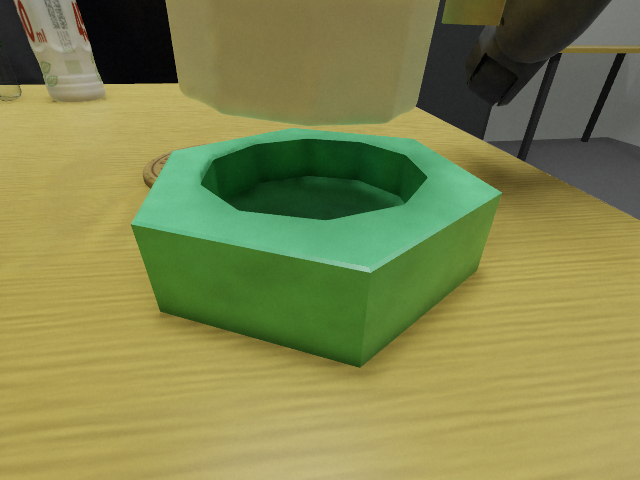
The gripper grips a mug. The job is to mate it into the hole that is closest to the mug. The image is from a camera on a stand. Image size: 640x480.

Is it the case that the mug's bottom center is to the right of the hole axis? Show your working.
Bottom at (301, 99), hole at (314, 168)
Gap along the axis ≈ 25.3 mm
Pushed straight in, it lands at (302, 164)
Its miss has a component of 12.0 px to the left
Scale that way ≈ 2.44 px/mm
Offset = 12.0 / 2.44 = 4.9 mm
So: no
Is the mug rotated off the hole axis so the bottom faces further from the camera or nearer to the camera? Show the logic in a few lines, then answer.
If it were straight, the mug would be seen about 81° from end-on
It's seen about 79° from end-on
Its top leans 81 - 79 = 2° nearer to the camera, so its bottom points further from the camera
So: further
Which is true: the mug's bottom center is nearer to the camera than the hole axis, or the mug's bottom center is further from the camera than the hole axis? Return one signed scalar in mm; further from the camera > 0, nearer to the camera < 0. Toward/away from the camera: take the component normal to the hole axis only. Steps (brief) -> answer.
Bottom at (301, 99), hole at (314, 168)
Gap along the axis ≈ 25.3 mm
Pushed straight in, it lands at (302, 164)
Its miss has a component of 3.8 px further from the camera
Scale that way ≈ 0.83 px/mm
Offset = 3.8 / 0.83 = 4.6 mm
So: 4.6
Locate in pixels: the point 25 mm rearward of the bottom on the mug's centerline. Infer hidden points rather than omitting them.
(304, 19)
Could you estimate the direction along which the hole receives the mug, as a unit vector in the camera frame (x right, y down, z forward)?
[-0.01, 0.85, 0.53]
